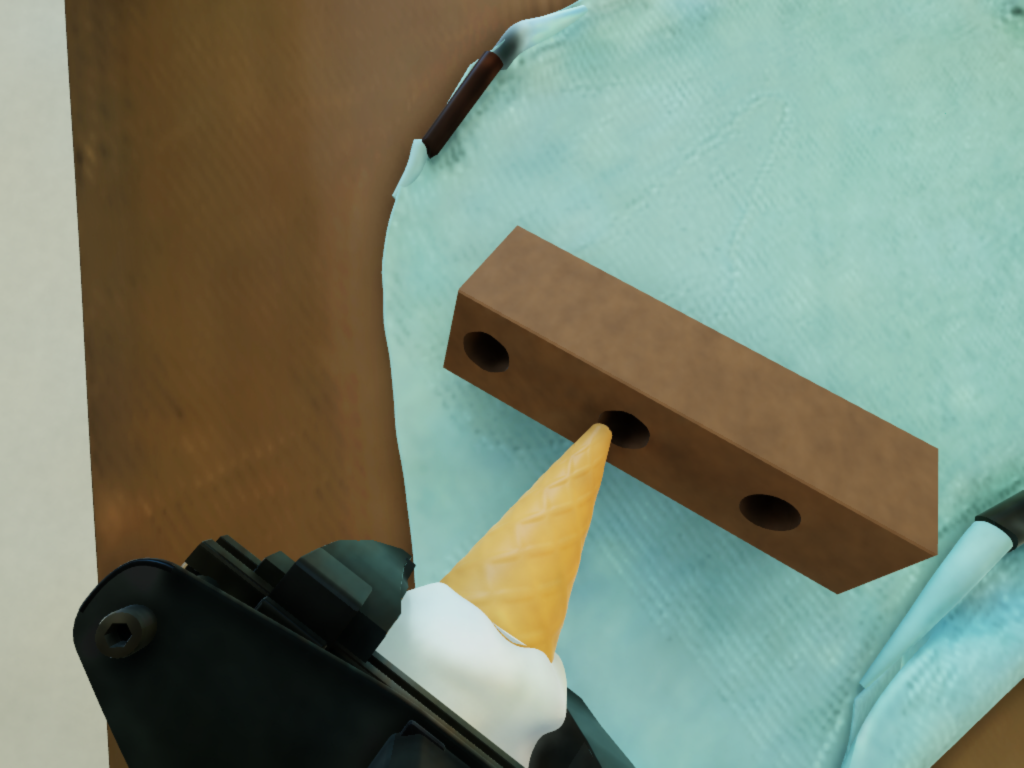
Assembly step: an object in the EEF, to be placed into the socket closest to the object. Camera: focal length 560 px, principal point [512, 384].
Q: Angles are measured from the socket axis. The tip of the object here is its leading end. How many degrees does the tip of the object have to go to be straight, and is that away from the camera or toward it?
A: 15°, away from the camera
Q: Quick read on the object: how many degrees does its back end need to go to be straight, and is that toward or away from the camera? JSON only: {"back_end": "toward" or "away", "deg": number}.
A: {"back_end": "toward", "deg": 15}
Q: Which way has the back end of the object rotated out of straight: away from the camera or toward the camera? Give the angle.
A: Away from the camera, 15°
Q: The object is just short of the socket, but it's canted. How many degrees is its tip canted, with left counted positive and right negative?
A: -3°
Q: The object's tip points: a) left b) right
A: b
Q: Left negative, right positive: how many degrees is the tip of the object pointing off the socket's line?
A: 3°
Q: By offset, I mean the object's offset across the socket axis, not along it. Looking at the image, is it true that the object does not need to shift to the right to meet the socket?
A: No
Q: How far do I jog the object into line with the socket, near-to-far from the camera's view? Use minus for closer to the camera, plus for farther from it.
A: +2.7 mm
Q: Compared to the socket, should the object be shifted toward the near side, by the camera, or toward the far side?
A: Toward the far side, 2.7 mm.
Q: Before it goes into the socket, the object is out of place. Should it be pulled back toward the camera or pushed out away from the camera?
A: Pushed out
